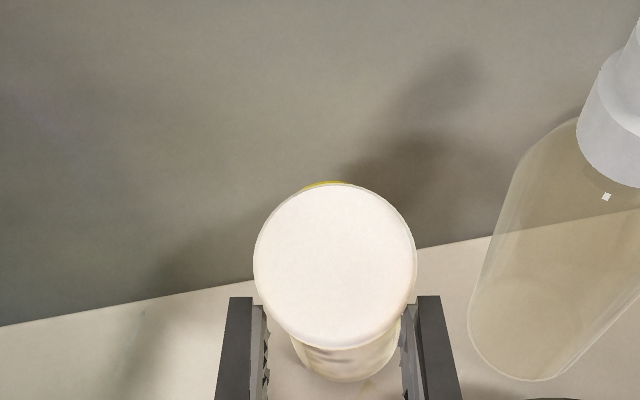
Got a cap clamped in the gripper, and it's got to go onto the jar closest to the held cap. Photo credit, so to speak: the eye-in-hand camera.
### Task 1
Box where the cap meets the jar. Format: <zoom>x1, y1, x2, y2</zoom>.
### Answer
<zoom>130, 10, 520, 400</zoom>
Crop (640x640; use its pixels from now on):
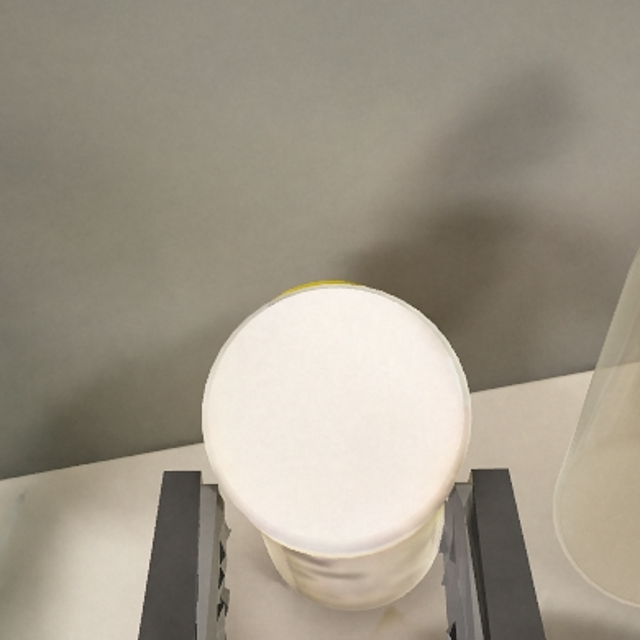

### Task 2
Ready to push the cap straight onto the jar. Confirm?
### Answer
Not yet. Tilt the cap's top 13 deg away from the viewer, pivoting on its lower end. Shift the cap 13.8 mm away from the viewer. Then guide it straight on.
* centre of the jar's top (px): (328, 361)
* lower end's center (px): (338, 430)
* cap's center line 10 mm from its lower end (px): (336, 416)
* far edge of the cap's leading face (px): (320, 311)
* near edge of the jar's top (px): (341, 447)
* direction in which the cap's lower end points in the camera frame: [0.05, 0.27, 0.96]
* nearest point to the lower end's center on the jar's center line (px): (324, 334)
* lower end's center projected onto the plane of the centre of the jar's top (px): (342, 453)
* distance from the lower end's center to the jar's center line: 13.8 mm
